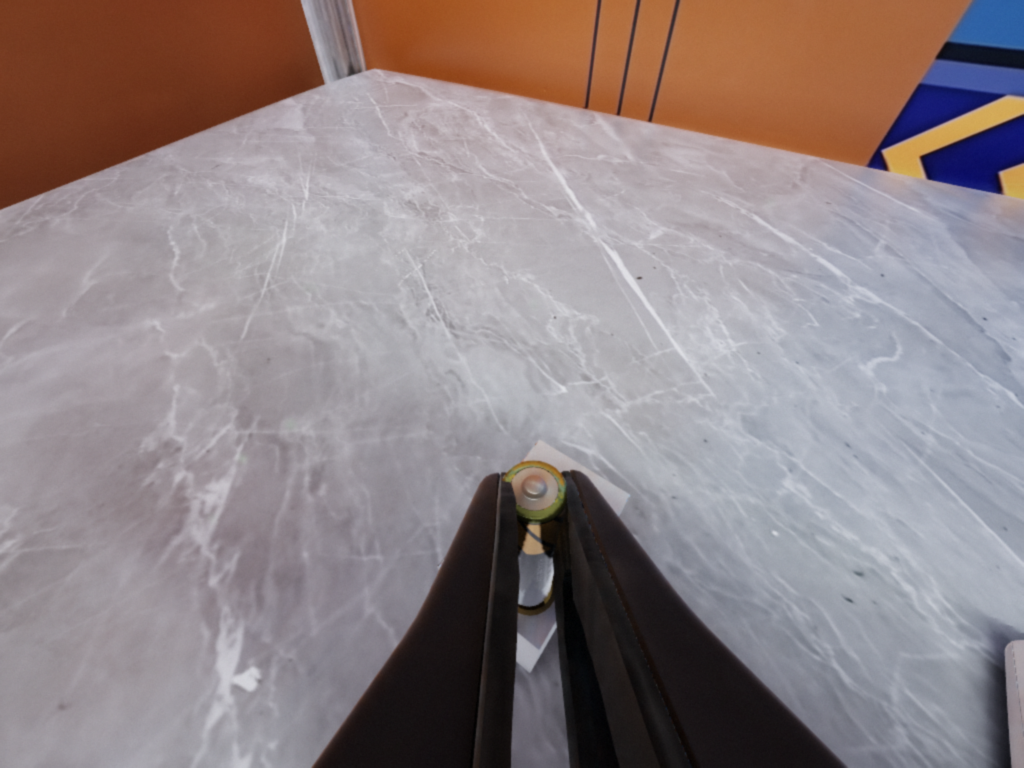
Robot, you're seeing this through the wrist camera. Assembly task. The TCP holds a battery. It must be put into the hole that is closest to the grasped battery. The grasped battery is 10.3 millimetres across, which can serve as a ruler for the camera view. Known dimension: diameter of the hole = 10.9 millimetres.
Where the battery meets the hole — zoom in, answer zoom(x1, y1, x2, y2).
zoom(460, 490, 600, 630)
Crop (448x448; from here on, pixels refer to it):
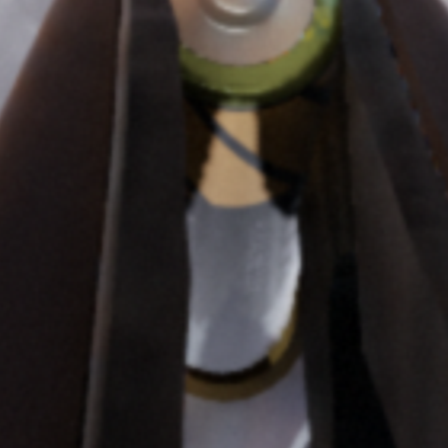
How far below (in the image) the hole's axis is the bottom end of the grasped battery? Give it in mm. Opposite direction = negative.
0.3
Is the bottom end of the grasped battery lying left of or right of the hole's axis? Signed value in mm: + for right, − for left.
-0.3
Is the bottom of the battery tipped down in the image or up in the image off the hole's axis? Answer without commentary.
Down
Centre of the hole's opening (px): (221, 300)
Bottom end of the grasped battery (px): (218, 296)
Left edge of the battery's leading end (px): (146, 296)
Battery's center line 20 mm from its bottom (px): (225, 186)
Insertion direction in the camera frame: [0.00, 0.63, 0.77]
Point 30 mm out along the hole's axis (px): (242, 159)
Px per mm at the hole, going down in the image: 14.9
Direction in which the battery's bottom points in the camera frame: [0.01, 0.68, 0.73]
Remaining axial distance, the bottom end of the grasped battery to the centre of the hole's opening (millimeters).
Hard to tell when looking along the axis: about 0 to 8 mm. A look from the side would help.
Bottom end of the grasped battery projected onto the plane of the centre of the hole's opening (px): (217, 305)
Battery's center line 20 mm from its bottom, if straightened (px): (230, 208)
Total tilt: 3.8°
